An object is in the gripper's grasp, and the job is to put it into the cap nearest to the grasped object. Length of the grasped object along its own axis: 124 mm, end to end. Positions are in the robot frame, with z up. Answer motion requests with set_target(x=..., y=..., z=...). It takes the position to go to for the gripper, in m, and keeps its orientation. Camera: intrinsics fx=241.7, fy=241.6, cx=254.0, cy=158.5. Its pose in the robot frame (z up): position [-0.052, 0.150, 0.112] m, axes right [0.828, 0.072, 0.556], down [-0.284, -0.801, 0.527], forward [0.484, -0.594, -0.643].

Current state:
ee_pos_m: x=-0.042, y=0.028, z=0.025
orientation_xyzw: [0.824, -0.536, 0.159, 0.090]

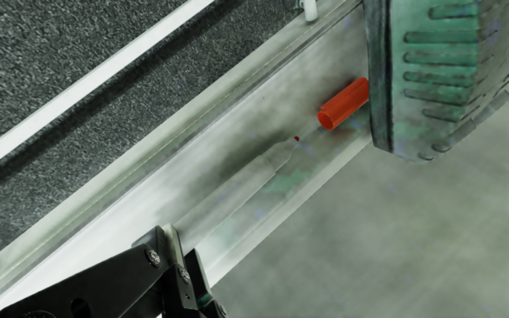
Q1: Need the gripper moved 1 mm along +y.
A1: set_target(x=-0.042, y=0.029, z=0.025)
